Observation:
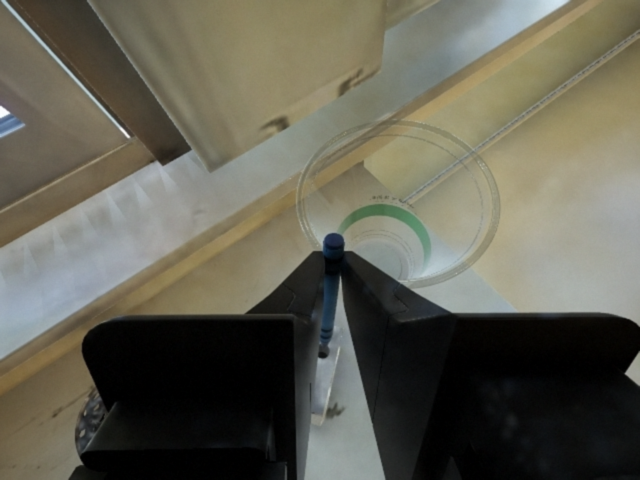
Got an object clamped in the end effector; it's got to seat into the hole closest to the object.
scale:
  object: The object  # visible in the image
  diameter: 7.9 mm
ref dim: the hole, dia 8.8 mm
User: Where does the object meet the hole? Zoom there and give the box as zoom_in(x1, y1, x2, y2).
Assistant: zoom_in(270, 300, 370, 400)
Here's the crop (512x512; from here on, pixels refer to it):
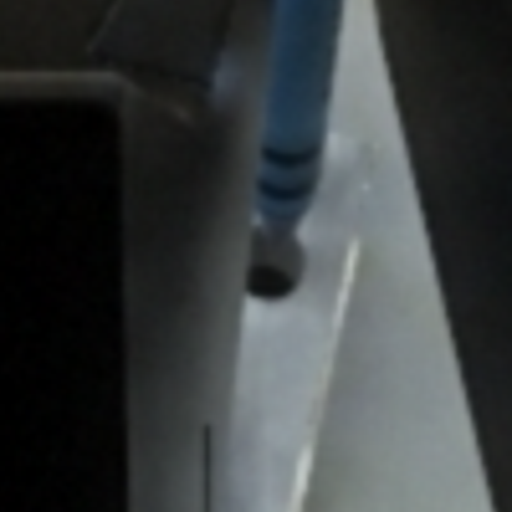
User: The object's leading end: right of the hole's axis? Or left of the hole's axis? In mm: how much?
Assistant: right, 0.7 mm
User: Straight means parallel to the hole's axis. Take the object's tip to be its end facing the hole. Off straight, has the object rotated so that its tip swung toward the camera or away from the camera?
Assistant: Toward the camera
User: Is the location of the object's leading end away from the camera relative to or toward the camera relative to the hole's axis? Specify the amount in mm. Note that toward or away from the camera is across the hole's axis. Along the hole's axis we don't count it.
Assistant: away, 0.7 mm
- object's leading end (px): (278, 232)
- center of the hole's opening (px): (268, 261)
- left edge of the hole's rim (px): (230, 254)
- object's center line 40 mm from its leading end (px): (296, 38)
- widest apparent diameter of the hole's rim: 77 px
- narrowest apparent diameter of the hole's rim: 75 px
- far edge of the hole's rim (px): (273, 223)
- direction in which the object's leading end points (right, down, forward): [-0.03, 0.71, 0.70]
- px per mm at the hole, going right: 8.7
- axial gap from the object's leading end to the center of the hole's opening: 7.2 mm
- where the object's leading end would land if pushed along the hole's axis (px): (275, 255)
